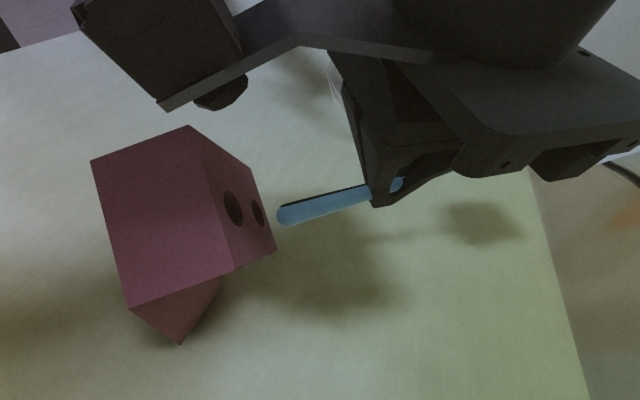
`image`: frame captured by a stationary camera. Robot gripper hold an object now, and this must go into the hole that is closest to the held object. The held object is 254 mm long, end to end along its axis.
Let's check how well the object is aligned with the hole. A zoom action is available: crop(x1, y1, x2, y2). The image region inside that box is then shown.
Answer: crop(200, 150, 330, 280)
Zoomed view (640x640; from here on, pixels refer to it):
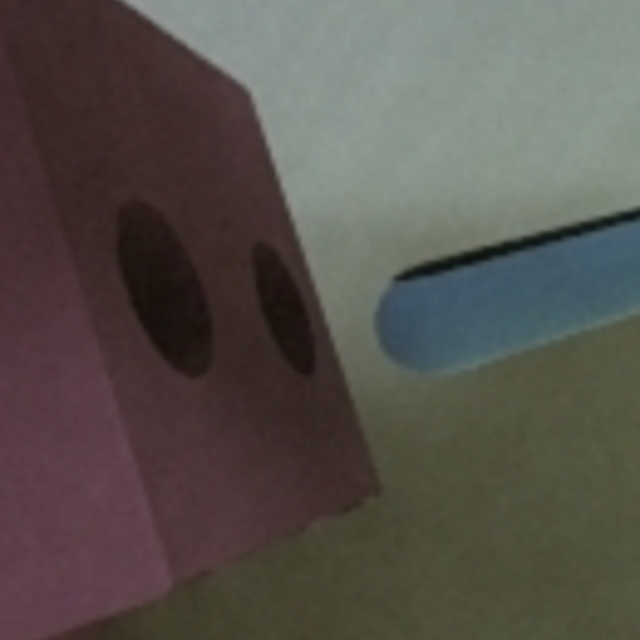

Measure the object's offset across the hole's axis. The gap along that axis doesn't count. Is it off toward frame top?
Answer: No

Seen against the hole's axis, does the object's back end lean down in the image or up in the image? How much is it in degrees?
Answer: 5° down

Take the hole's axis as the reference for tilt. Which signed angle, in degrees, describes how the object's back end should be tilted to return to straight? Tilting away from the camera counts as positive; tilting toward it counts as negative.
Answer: -6°

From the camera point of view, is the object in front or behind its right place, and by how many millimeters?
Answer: Behind, 5.1 mm

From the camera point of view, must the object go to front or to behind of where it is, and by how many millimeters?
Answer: To front, 5.1 mm

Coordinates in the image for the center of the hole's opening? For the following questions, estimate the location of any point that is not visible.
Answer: [285, 308]

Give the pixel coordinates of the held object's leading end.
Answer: [377, 336]

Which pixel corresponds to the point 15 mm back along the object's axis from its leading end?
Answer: [503, 302]

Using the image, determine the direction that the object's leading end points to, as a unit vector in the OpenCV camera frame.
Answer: [-0.96, 0.26, -0.10]

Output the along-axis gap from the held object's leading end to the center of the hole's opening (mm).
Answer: 7.6

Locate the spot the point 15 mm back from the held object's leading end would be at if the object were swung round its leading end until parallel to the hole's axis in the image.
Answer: [499, 292]

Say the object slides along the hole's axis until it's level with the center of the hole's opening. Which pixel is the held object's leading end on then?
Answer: [315, 358]

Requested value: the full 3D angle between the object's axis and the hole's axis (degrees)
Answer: 8
